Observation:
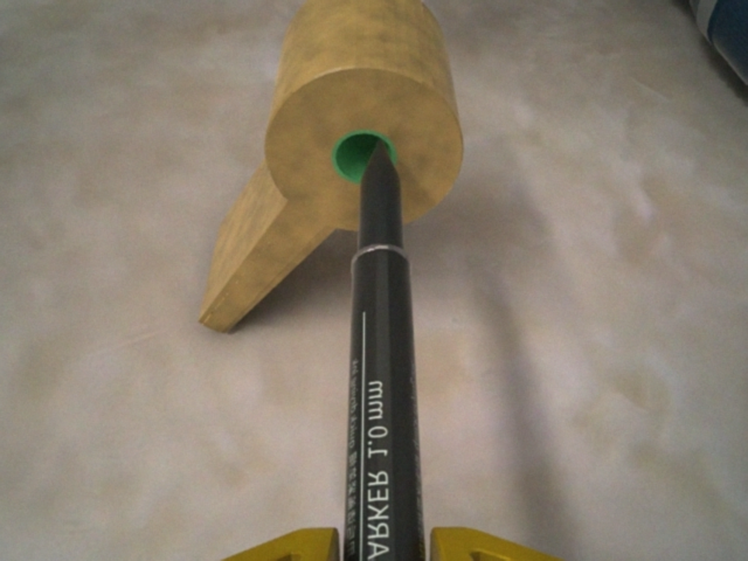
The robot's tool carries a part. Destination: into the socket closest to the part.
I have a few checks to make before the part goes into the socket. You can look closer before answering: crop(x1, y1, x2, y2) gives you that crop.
crop(280, 30, 520, 270)
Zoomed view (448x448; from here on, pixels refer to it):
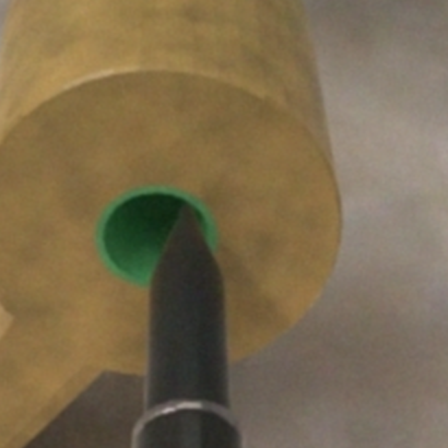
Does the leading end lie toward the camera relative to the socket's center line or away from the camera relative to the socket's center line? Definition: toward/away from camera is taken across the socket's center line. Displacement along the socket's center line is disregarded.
toward
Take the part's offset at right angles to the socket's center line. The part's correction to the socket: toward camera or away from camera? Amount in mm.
Away from camera, 6.9 mm.
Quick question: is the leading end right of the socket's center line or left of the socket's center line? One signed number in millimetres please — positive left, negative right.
-3.7
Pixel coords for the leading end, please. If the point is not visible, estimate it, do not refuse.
x=186, y=203
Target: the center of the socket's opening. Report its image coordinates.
x=156, y=238
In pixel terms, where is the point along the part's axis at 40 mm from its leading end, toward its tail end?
x=188, y=438
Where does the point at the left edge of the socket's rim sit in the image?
x=102, y=238
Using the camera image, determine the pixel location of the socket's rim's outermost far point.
x=157, y=281
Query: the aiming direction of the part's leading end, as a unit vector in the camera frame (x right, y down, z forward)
[0.00, -0.71, 0.70]
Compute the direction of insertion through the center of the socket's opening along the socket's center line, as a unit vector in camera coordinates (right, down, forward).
[-0.01, -0.71, 0.70]
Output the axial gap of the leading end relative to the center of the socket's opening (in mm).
2.8 mm
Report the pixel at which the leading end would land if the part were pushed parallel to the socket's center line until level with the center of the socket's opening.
x=185, y=190
